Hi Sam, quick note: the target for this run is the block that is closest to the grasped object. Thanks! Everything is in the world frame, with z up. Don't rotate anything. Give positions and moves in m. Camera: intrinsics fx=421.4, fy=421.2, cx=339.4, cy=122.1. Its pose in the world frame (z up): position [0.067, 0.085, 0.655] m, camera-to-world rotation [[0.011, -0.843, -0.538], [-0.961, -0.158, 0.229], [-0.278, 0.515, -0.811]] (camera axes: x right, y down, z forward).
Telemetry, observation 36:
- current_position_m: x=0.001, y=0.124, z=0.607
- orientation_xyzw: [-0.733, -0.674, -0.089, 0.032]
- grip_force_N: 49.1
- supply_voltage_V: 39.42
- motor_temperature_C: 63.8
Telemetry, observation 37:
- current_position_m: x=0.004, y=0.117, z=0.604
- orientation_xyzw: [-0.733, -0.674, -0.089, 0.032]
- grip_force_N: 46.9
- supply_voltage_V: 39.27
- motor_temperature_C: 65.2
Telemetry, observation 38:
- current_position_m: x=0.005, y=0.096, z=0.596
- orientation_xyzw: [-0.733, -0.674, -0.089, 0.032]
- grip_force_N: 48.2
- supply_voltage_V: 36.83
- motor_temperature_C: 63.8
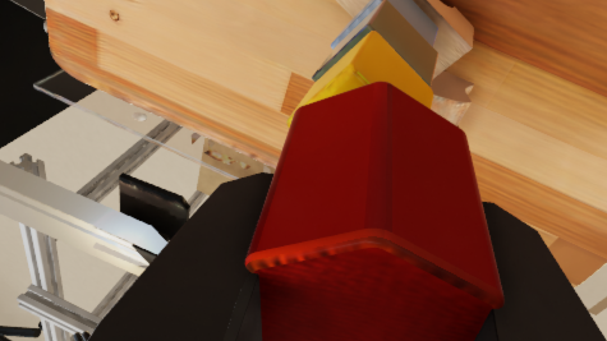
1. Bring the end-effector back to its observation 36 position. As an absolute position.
x=0.001, y=0.124, z=0.607
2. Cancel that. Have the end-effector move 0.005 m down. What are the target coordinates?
x=0.005, y=0.096, z=0.591
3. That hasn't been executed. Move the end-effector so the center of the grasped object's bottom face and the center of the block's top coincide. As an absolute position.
x=-0.001, y=0.106, z=0.580
